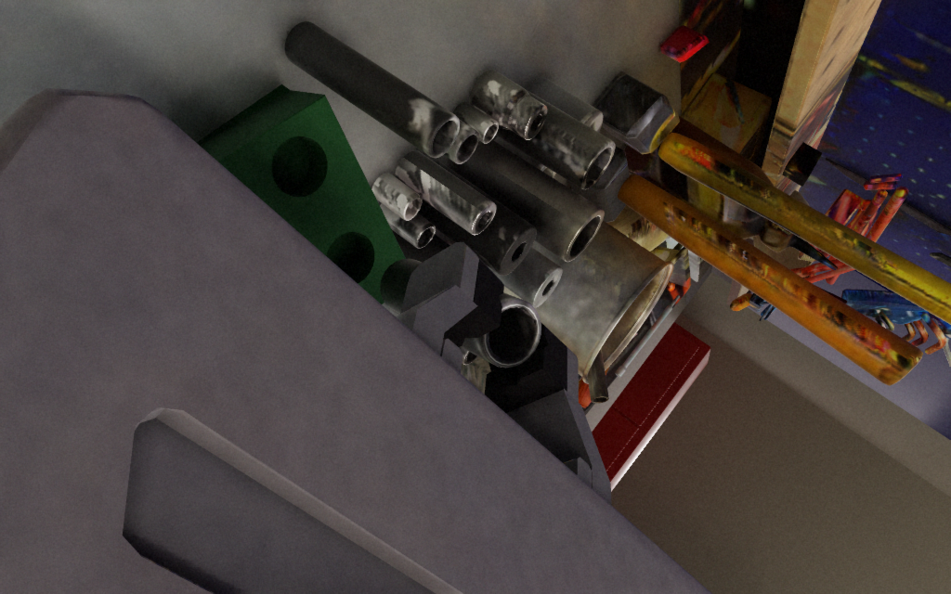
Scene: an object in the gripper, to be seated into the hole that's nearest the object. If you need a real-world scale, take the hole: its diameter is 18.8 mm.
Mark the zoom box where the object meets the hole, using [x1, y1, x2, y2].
[300, 190, 490, 380]
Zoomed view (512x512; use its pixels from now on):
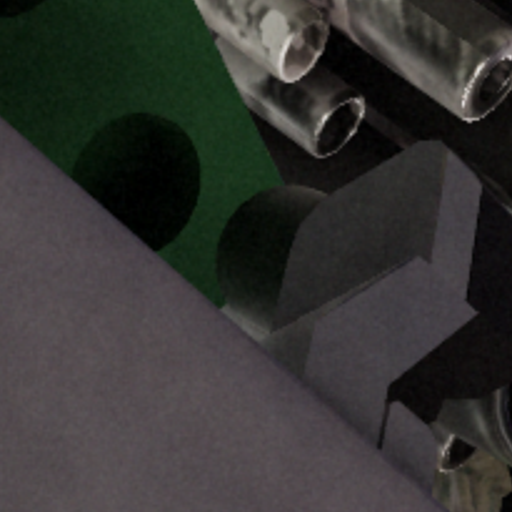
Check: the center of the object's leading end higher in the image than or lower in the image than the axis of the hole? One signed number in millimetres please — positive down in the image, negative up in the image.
0.6
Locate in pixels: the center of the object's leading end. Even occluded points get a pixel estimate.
[281, 256]
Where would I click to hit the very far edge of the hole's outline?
[193, 212]
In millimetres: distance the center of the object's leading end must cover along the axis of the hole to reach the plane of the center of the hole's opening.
33.2 mm
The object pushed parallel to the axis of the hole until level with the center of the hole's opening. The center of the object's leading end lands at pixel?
[134, 190]
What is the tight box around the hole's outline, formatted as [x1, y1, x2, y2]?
[69, 112, 200, 259]
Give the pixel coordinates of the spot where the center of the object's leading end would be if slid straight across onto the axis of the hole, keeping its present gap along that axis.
[283, 251]
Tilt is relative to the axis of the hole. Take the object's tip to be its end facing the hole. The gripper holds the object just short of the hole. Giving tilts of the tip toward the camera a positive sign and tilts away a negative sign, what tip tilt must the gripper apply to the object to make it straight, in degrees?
+11°
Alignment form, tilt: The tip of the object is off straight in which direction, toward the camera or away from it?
The tip is off straight by 11° away from the camera.
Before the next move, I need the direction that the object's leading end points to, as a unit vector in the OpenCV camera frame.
[-0.49, -0.20, 0.85]
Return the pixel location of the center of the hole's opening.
[136, 186]
